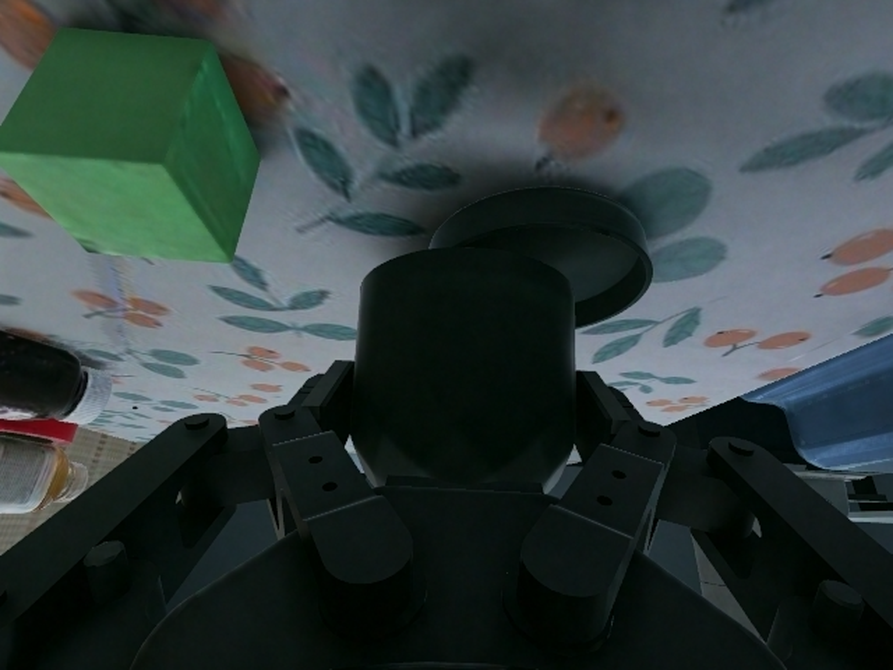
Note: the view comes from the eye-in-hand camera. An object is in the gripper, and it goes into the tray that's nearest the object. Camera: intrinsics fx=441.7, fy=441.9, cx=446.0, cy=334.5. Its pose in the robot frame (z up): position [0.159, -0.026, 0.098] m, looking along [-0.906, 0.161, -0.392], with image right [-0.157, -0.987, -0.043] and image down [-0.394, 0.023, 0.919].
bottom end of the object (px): x=465, y=304
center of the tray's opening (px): x=533, y=291
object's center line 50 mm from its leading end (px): x=461, y=443

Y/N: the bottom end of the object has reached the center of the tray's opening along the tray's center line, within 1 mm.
no
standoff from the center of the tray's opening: 9.0 mm
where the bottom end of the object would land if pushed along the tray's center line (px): x=466, y=283

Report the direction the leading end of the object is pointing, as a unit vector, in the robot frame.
[0.03, -0.01, -1.00]

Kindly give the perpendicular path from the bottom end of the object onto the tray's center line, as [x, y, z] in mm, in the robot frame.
[-8.4, -24.8, 0.0]

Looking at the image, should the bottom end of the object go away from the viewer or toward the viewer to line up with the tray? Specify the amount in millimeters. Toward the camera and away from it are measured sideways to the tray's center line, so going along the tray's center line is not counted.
away, 7.4 mm

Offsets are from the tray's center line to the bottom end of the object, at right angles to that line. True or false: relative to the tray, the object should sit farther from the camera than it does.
True

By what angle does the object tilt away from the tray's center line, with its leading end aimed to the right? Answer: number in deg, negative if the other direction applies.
0

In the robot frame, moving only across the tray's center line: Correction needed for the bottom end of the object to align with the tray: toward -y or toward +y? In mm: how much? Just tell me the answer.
-y, 24.8 mm

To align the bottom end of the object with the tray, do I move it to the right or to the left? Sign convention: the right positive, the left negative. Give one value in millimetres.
25.2

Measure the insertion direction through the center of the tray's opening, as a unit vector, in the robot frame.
[0.00, 0.00, -1.00]

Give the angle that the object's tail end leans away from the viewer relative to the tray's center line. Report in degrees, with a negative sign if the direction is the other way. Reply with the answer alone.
2

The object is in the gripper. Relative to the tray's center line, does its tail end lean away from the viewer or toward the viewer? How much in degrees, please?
away, 2°
